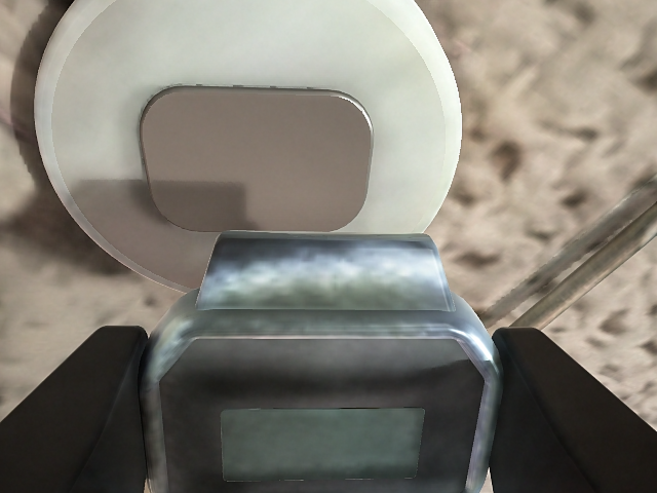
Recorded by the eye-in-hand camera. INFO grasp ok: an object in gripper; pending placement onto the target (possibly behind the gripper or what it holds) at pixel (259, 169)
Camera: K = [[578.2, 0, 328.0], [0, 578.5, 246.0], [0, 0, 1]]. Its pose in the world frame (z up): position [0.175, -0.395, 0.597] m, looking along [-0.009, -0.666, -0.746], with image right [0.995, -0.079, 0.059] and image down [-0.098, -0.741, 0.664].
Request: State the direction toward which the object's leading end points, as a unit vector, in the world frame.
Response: [-0.03, -0.30, -0.95]
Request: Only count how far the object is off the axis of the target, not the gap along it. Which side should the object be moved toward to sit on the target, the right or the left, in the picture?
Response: left
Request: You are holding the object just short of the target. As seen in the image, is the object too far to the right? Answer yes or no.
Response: Yes
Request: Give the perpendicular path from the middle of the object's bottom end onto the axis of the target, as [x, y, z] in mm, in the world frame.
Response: [-5.7, 10.5, 0.0]
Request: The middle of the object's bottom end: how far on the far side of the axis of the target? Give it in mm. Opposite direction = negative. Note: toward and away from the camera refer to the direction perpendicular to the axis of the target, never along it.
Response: 9.7
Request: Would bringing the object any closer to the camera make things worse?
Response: No
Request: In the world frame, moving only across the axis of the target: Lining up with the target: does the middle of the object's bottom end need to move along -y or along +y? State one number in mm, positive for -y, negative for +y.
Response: -10.5
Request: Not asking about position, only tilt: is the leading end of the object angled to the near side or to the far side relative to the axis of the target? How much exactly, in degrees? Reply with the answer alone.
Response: Far side, 17.8 degrees
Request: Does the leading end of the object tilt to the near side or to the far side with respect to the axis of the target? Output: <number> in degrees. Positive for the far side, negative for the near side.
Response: 17.8
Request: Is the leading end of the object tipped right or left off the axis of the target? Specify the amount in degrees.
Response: Right, 0.4 degrees
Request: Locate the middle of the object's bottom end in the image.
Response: (319, 393)
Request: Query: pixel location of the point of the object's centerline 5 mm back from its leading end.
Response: (321, 425)
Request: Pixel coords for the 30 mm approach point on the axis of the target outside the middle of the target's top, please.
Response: (249, 348)
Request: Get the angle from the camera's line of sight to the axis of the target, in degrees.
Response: 34.1 degrees
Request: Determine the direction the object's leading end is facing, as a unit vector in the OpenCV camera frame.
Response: [-0.06, -0.40, 0.91]
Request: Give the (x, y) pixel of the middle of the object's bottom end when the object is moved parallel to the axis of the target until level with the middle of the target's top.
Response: (309, 225)
